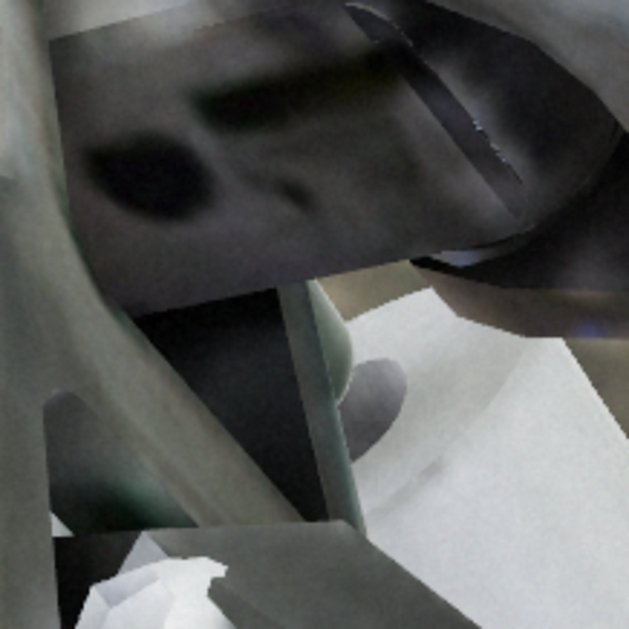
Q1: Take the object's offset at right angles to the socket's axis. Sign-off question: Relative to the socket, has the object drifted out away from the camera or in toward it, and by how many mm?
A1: In toward the camera, 2.4 mm

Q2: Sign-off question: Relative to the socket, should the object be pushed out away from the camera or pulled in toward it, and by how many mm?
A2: Out away from the camera, 2.4 mm

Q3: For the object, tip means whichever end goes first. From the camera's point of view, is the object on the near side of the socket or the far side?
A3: The near side.

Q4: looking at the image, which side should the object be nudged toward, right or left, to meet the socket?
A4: right
